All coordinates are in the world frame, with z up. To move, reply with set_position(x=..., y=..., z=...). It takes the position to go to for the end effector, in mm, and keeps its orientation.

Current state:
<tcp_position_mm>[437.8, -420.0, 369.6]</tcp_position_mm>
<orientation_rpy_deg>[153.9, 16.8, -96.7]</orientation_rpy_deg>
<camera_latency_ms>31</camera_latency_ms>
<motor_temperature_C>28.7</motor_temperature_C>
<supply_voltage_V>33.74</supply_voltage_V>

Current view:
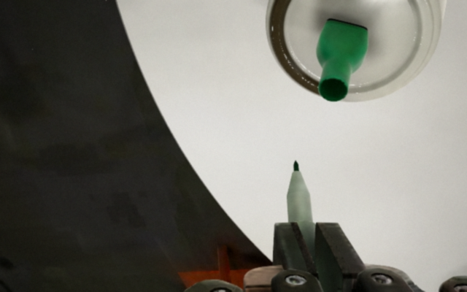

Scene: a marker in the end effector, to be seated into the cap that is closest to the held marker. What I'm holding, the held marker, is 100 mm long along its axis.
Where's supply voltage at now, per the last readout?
33.74 V
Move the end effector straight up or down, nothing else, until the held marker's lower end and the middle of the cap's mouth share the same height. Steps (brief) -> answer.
Now at [437.8, -420.0, 369.6]
Move by [0.0, 0.0, -18.1]
x: 437.8 + 0.0 = 437.8
y: -420.0 + 0.0 = -420.0
z: 369.6 - 18.1 = 351.5
Final answer: set_position(x=437.8, y=-420.0, z=351.5)
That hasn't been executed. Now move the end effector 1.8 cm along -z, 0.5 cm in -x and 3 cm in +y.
set_position(x=432.8, y=-390.0, z=351.6)
